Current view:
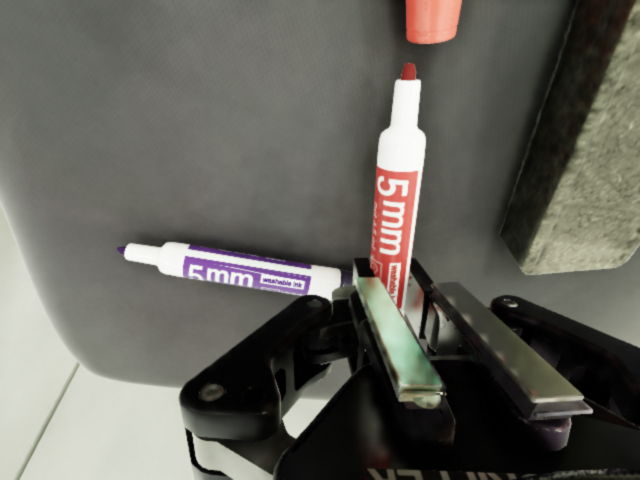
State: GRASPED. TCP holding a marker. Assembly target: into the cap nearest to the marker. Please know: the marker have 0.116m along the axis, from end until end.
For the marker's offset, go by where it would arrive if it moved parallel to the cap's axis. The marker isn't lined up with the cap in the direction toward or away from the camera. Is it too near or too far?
Too near
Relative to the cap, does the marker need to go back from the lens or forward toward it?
Back from the lens, 4.4 mm.
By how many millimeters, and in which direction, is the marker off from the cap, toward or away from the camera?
4.4 mm toward the camera
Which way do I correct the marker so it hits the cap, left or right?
right
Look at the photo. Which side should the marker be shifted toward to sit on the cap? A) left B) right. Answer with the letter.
B
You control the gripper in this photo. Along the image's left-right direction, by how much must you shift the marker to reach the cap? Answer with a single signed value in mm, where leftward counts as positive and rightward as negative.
-6.2 mm
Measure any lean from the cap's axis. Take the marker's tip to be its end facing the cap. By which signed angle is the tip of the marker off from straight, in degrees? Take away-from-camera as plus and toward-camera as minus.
+14°
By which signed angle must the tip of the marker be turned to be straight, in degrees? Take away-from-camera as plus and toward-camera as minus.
-14°
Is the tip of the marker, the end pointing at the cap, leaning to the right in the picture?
Yes
